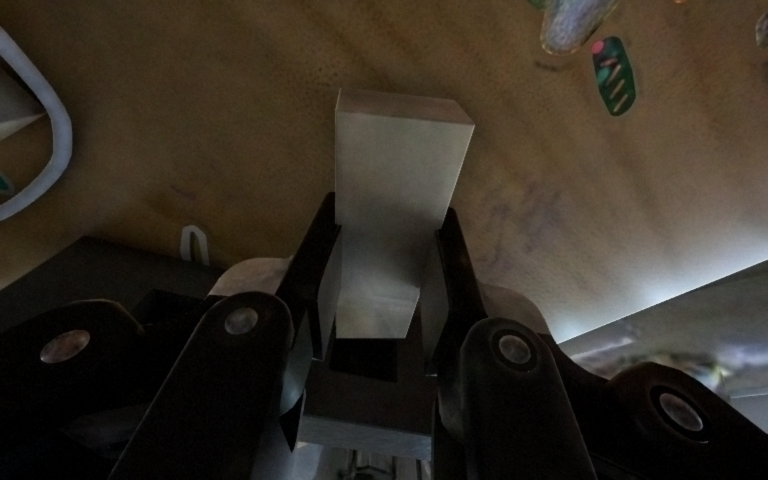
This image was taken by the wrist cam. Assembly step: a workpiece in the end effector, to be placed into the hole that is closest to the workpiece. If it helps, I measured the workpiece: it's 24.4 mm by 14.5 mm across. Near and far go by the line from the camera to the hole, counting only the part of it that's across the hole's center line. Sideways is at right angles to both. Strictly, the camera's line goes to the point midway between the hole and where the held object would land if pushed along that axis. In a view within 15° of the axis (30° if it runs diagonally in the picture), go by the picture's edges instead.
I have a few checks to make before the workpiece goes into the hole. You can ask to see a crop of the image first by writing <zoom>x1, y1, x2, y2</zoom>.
<zoom>210, 10, 670, 470</zoom>
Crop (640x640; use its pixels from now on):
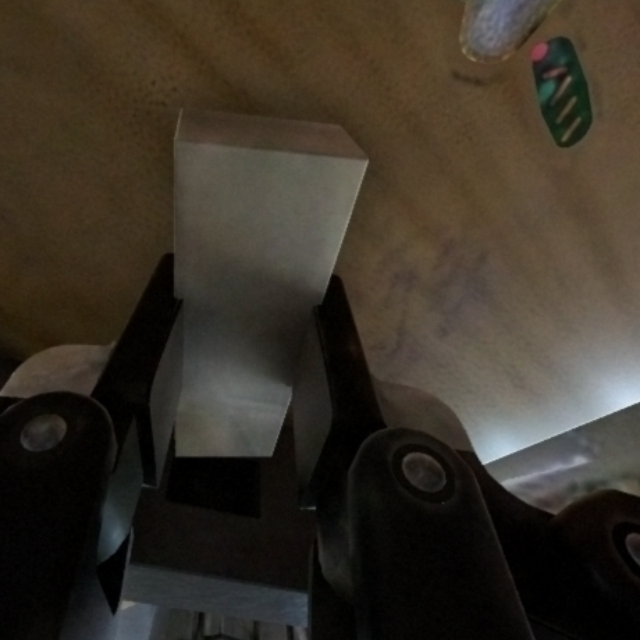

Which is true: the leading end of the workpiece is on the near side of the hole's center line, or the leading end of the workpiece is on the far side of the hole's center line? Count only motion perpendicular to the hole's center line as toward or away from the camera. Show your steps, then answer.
Leading end at [223, 431], hole at [216, 480]
Gap along the axis ≈ 17.7 mm
Pushed straight in, it lands at [206, 466]
Its miss has a component of 6.5 px to the far side
Scale that way ≈ 3.14 px/mm
Offset = 6.5 / 3.14 = 2.1 mm
=> far side

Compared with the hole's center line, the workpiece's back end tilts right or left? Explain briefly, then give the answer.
Leading end at [223, 431]
50 mm back along its center line: [246, 278]
If it were straight, that would be at [299, 279]
The difference has a component of 45.6 px left
At about 5.45 px/mm, that's 45.6 / 5.45 = 8.4 mm
Its back end leans asin(8.4 / 50) = 10° that way, so its leading end points right
=> left

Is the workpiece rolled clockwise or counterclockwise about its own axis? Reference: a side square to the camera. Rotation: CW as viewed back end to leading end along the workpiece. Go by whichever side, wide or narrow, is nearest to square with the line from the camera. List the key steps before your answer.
Across its leading end, its midline runs from [176, 431] to [268, 432]
Square to the camera, that would run from [177, 425] to [268, 438]
So it's rolled about 9° counterclockwise
=> counterclockwise

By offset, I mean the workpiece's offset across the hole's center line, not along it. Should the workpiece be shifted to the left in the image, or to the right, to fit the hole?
It should be shifted to the right.

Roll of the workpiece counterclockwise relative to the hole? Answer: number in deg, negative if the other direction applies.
+7

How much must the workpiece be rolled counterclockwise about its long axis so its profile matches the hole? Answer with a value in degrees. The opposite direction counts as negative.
-7

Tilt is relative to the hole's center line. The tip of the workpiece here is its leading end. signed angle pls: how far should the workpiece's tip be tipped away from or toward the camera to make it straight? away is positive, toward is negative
-8°

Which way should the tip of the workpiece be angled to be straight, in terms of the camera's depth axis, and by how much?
Toward the camera, 8°
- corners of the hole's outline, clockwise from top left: [175, 444], [260, 462], [260, 519], [164, 500]
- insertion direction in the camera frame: [-0.32, 0.74, 0.59]
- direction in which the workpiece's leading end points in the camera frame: [-0.11, 0.74, 0.66]
